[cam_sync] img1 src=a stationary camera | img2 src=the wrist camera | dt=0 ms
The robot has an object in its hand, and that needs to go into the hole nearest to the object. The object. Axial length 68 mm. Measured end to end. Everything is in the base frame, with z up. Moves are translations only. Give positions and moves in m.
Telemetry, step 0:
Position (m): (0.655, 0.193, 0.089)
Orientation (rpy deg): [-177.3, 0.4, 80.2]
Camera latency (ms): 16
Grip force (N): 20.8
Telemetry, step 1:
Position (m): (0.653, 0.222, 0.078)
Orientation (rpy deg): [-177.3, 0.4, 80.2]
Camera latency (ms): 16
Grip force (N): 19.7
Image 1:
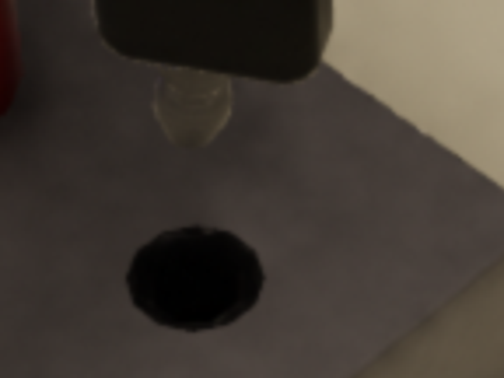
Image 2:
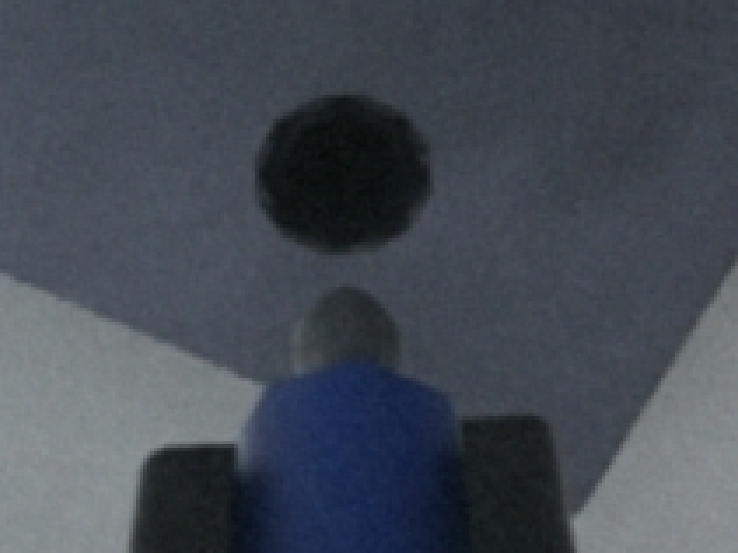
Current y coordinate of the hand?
0.222
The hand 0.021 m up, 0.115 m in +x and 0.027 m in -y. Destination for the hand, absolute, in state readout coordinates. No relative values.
(0.768, 0.195, 0.099)
